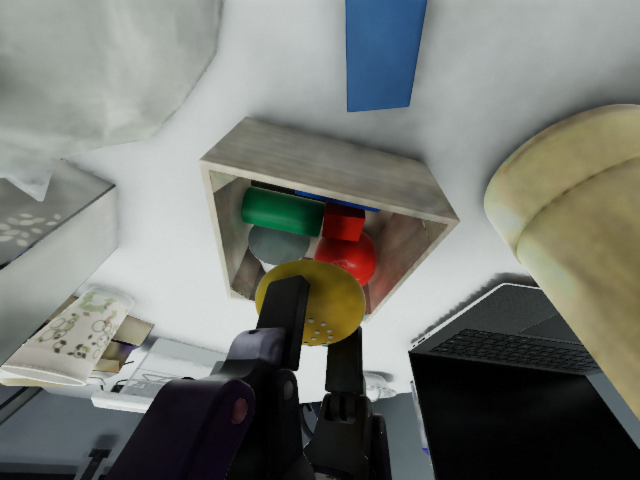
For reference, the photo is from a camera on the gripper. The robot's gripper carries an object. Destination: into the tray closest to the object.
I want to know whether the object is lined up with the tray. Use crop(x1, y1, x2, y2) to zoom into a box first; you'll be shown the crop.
crop(160, 80, 550, 470)
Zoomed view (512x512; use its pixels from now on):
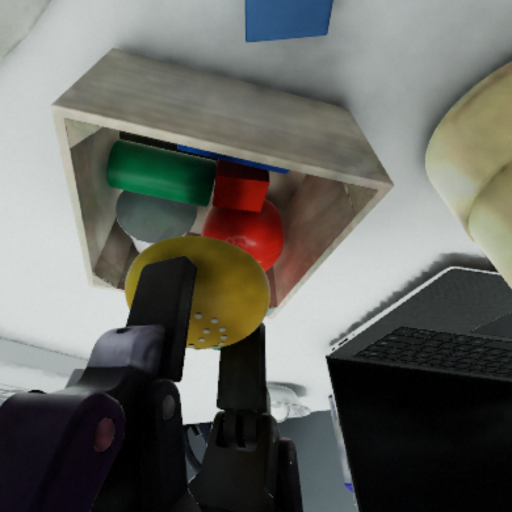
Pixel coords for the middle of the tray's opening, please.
(201, 250)
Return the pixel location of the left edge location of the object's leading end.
(130, 276)
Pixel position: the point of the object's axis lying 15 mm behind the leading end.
(195, 312)
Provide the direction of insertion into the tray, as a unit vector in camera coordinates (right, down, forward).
[0.08, -0.71, 0.69]
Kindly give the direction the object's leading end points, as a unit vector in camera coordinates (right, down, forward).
[0.07, -0.61, 0.79]
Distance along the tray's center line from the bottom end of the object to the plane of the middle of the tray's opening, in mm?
19.8 mm
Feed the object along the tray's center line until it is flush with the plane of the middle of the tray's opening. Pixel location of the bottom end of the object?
(202, 250)
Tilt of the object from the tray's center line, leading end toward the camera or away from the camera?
away
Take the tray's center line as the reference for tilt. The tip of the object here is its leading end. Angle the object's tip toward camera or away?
toward
